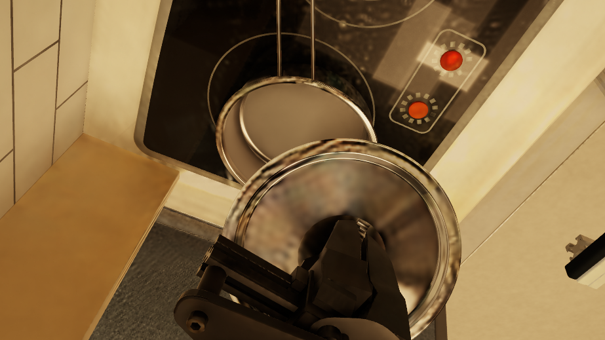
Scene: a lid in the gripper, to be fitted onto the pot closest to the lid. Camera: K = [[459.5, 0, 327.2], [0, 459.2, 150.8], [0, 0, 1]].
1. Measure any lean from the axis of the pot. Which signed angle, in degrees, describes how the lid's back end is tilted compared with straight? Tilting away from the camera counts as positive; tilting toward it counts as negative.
-26°
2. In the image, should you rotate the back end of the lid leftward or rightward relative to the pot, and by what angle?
Leftward, 3°
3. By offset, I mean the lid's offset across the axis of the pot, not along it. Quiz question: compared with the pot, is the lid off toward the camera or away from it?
Toward it
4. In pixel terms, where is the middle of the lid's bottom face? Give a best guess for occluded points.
(341, 253)
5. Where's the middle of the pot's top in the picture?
(295, 150)
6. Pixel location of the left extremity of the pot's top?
(214, 133)
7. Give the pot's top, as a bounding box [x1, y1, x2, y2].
[214, 77, 378, 209]
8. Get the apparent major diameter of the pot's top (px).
166 px
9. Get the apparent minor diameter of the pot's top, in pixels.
129 px
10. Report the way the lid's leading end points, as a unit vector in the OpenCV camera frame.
[-0.02, -0.21, 0.98]
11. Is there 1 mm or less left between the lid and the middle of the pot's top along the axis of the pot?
no
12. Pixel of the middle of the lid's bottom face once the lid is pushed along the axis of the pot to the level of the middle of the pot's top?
(355, 133)
